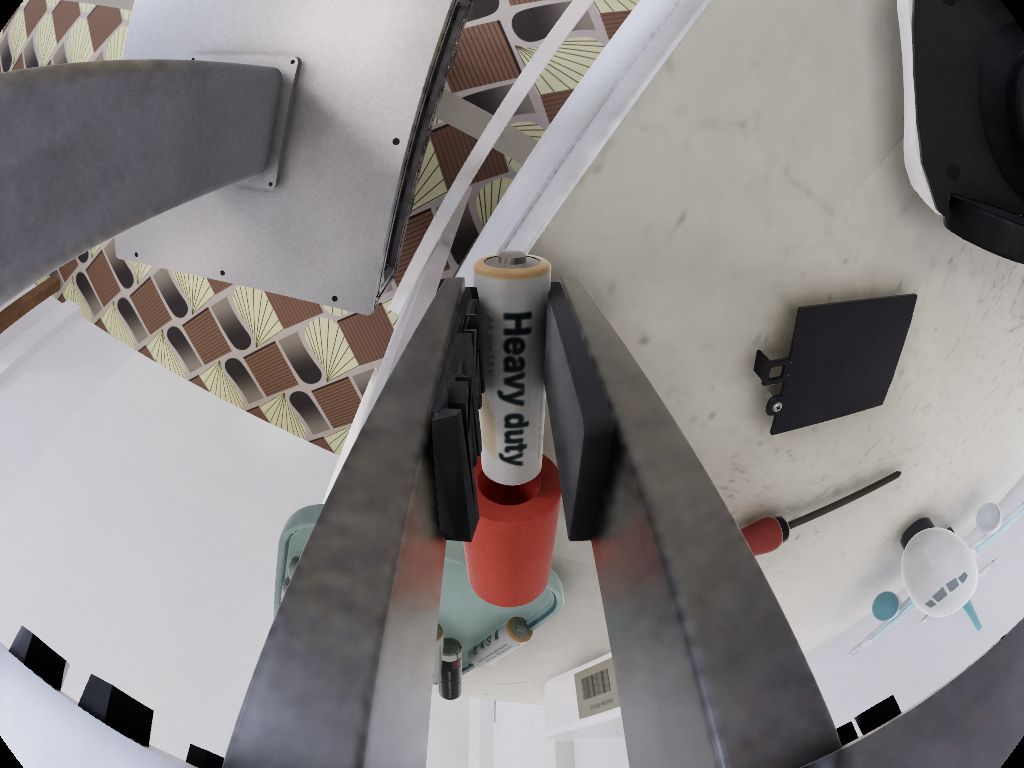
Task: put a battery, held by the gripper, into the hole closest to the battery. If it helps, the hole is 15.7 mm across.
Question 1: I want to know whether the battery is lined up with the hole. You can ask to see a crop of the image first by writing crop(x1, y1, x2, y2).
crop(330, 270, 650, 590)
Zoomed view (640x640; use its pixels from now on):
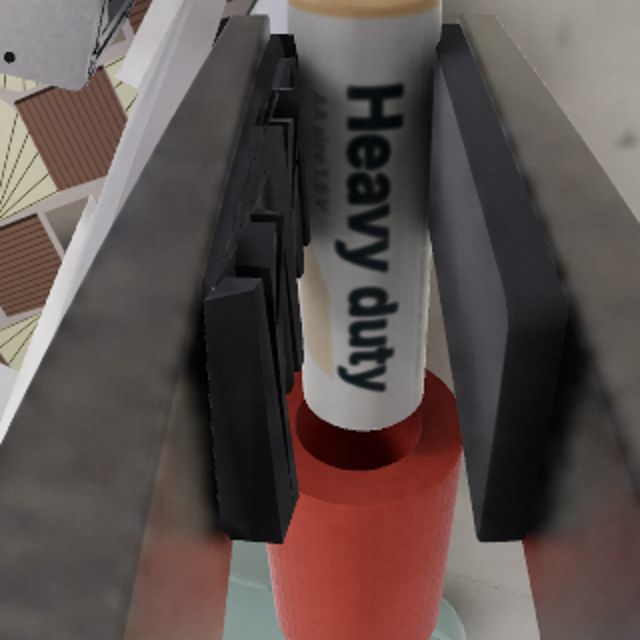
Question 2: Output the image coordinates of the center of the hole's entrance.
(358, 421)
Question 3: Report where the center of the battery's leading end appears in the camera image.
(363, 393)
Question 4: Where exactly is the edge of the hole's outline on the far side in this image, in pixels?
(359, 376)
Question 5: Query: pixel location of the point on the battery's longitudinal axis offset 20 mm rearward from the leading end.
(363, 252)
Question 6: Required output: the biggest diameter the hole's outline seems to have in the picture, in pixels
127
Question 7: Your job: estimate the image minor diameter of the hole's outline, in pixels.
94
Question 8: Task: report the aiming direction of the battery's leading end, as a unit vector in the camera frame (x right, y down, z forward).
[0.00, 0.86, 0.51]
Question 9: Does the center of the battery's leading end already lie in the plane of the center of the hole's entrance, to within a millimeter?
no
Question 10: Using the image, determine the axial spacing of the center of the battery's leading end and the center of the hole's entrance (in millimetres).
5.1
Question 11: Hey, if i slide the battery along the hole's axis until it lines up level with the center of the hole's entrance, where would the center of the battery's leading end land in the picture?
(363, 422)
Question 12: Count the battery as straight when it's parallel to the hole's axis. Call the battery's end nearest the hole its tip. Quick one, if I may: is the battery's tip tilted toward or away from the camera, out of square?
Toward
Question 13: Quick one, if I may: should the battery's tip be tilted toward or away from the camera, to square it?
Away
